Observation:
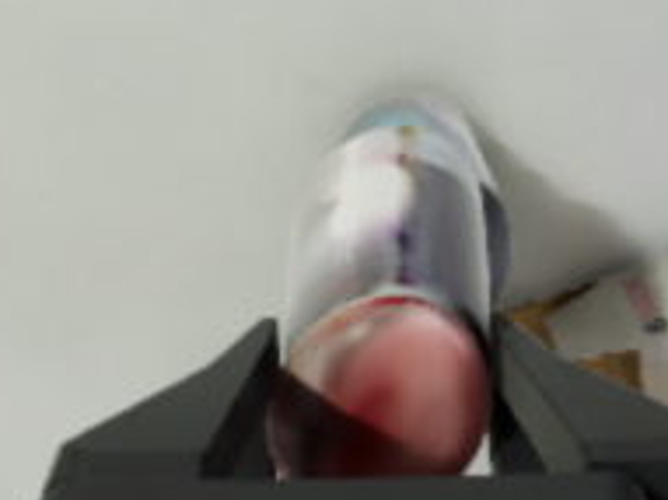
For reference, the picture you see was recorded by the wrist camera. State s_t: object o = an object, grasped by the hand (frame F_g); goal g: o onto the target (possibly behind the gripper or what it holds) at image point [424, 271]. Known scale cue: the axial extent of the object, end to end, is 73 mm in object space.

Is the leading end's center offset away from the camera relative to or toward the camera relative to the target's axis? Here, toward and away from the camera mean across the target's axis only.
Toward
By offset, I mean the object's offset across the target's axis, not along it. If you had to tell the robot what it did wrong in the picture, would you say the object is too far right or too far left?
I'd say it's too far left.
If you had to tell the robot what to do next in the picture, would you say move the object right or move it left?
I'd say move it right.
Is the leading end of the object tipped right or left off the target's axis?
Right
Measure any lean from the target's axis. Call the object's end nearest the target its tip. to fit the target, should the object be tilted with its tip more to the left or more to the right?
left
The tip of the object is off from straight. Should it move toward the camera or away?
toward
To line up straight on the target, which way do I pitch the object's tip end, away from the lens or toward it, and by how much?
Toward the lens, 3°
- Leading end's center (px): [386, 231]
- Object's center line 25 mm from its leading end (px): [386, 290]
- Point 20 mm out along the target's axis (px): [437, 321]
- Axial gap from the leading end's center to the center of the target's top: 3 mm
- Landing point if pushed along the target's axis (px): [384, 224]
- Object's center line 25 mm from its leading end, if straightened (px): [399, 293]
